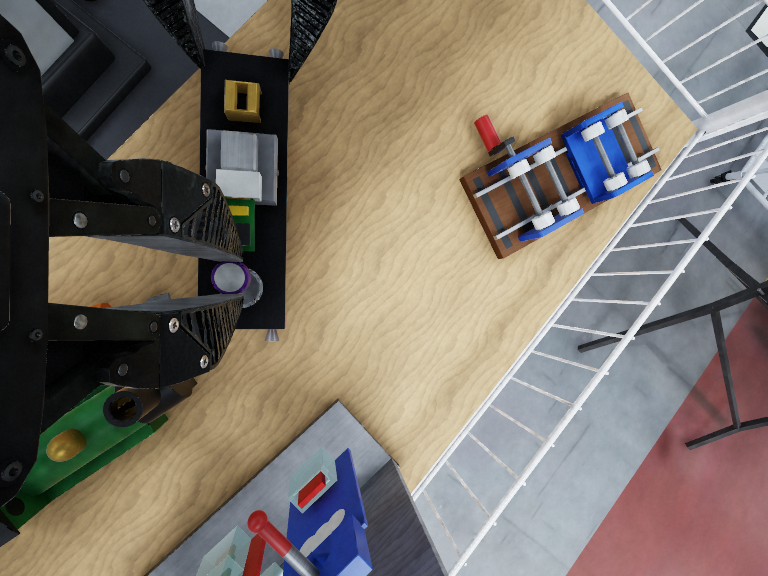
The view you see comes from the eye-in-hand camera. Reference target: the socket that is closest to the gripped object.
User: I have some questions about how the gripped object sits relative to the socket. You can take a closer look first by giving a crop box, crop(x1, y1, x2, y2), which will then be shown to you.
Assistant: crop(190, 240, 290, 340)
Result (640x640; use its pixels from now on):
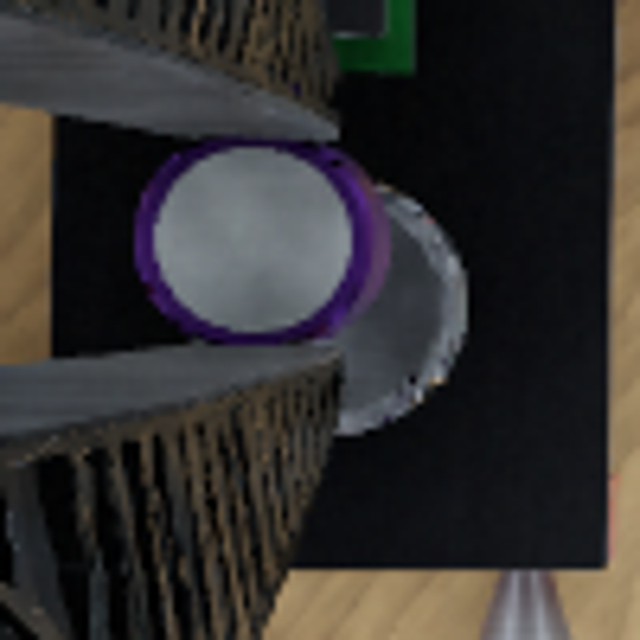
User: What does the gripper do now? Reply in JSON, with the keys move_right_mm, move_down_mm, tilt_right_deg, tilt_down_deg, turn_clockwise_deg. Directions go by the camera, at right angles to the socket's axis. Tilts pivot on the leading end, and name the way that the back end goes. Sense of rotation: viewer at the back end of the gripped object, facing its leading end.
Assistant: {"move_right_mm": 1.5, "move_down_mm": 5.4, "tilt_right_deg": 0, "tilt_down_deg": 0, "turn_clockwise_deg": 0}
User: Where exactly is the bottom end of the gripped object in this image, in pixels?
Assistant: (278, 241)
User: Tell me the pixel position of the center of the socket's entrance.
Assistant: (323, 305)
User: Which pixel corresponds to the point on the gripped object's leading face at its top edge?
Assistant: (278, 132)
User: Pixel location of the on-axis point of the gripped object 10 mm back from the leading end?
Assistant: (253, 239)
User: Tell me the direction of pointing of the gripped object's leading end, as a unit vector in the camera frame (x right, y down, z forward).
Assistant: [-0.18, -0.01, 0.98]
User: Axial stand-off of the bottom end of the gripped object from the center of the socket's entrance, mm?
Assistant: Can't tell exactly from nearly end-on: about 0 to 15 mm. A side view would help.
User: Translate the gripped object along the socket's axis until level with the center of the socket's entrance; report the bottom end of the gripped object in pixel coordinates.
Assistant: (304, 243)
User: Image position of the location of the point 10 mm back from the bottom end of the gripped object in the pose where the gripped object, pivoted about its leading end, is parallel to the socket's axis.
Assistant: (253, 240)
